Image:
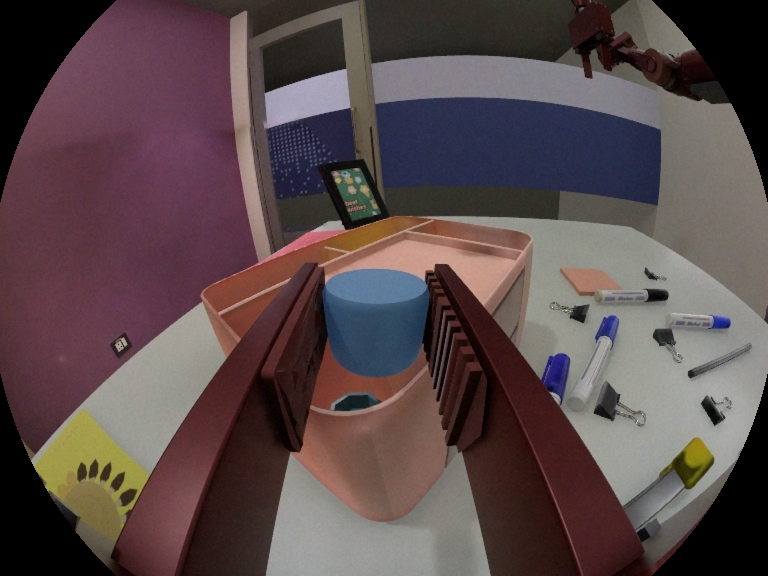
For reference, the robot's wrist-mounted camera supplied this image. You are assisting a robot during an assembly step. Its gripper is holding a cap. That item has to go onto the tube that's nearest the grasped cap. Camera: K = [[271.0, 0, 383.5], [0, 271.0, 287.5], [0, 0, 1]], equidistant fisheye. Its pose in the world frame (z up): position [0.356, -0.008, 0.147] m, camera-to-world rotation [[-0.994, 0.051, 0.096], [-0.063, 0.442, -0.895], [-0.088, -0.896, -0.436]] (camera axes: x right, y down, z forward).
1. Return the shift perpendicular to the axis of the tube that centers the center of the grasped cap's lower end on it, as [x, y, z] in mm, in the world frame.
[9.6, 1.7, 0.0]
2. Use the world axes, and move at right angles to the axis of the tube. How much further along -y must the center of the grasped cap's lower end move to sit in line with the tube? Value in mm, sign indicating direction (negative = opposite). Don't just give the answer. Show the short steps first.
Move right ≈ -9.7 mm, along [-0.97, -0.25, 0.00]
Move farther from the camera ≈ 0.7 mm, along [0.25, -0.97, 0.00]
y: -9.7 × -0.25 + 0.7 × -0.97 = 1.7 mm
=> -1.7
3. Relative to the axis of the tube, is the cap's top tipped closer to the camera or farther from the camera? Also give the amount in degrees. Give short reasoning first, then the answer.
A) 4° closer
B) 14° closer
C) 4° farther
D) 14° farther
Leading end at (375, 351)
20 mm back along its center line: (376, 286)
If it were straight, that would be at (367, 289)
The difference has a component of 2.4 px farther from the camera
At about 1.73 px/mm, that's 2.4 / 1.73 = 1.4 mm
Its top leans asin(1.4 / 20) = 4° that way, so its leading end points closer to the camera
=> C
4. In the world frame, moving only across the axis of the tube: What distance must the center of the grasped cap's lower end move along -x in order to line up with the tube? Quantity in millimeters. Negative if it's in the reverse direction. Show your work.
Move right ≈ -9.7 mm, along [-0.97, -0.25, 0.00]
Move farther from the camera ≈ 0.7 mm, along [0.25, -0.97, 0.00]
x: -9.7 × -0.97 + 0.7 × 0.25 = 9.6 mm
=> -9.6
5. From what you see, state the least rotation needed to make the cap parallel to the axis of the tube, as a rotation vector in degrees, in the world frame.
[-6, 6, 0]
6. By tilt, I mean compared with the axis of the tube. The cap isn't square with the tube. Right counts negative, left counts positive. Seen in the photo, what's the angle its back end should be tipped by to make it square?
7°
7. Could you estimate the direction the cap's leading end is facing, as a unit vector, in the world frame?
[0.10, 0.10, -0.99]
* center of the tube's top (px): (356, 412)
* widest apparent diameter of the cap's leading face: 88 px
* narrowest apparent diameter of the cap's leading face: 49 px
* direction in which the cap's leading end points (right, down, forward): [-0.02, 0.93, 0.35]
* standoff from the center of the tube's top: 26.9 mm
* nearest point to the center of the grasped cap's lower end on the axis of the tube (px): (342, 355)
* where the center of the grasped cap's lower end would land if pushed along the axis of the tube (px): (383, 408)
